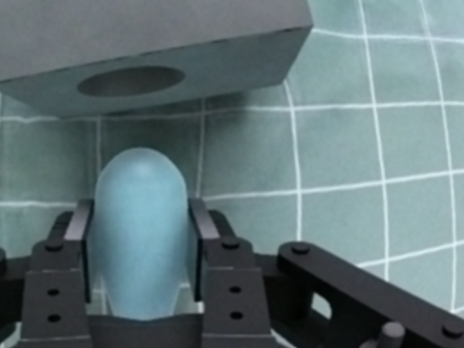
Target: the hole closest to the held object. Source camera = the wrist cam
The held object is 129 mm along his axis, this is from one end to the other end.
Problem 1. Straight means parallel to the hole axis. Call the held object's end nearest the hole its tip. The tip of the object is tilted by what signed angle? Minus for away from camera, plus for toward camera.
+3°
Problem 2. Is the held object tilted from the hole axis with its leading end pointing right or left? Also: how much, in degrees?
6 deg right
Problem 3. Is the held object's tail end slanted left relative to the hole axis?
Yes
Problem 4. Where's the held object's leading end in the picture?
(139, 147)
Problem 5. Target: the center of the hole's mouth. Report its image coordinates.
(131, 83)
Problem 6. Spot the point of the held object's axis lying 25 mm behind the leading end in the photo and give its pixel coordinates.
(141, 221)
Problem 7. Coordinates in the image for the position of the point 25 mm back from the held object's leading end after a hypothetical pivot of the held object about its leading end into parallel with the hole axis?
(149, 221)
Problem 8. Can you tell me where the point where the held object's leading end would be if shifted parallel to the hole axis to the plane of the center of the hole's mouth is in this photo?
(132, 87)
